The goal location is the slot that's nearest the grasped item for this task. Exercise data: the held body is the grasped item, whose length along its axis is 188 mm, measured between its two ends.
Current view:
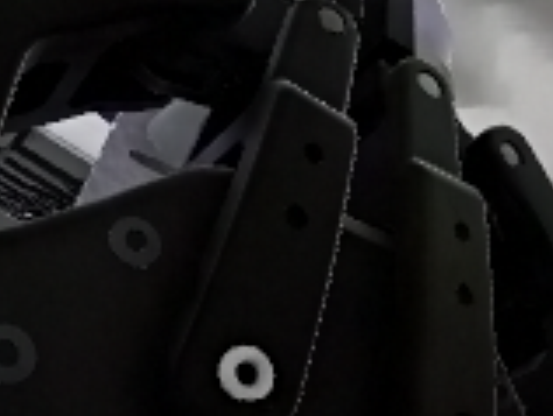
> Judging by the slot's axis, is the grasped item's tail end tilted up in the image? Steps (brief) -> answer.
Leading end at x=167, y=153
10 mm back along its center line: x=182, y=139
If it were straight, that would be at x=174, y=146
The difference has a component of 7.5 px up in the image
At about 3.2 px/mm, that's 7.5 / 3.2 = 2.3 mm
Its tail end leans asin(2.3 / 10) = 13° that way, so its leading end points down in the image
Answer: yes
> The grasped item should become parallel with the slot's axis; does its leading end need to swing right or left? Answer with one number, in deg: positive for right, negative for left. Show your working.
Leading end at x=167, y=153
10 mm back along its center line: x=182, y=139
If it were straight, that would be at x=174, y=146
The difference has a component of 8.3 px right
At about 3.34 px/mm, that's 8.3 / 3.34 = 2.5 mm
Its tail end leans asin(2.5 / 10) = 14° that way, so its leading end points left
Answer: 14
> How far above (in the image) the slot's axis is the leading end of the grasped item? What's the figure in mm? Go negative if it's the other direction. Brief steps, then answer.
Leading end at x=167, y=153, slot at x=163, y=168
Gap along the axis ≈ 3.4 mm
Pushed straight in, it lands at x=164, y=155
Its miss has a component of 13.1 px up in the image
Scale that way ≈ 3.04 px/mm
Offset = 13.1 / 3.04 = 4.3 mm
Answer: 4.3
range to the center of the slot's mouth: 20.0 cm
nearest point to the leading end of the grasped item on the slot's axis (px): x=166, y=166
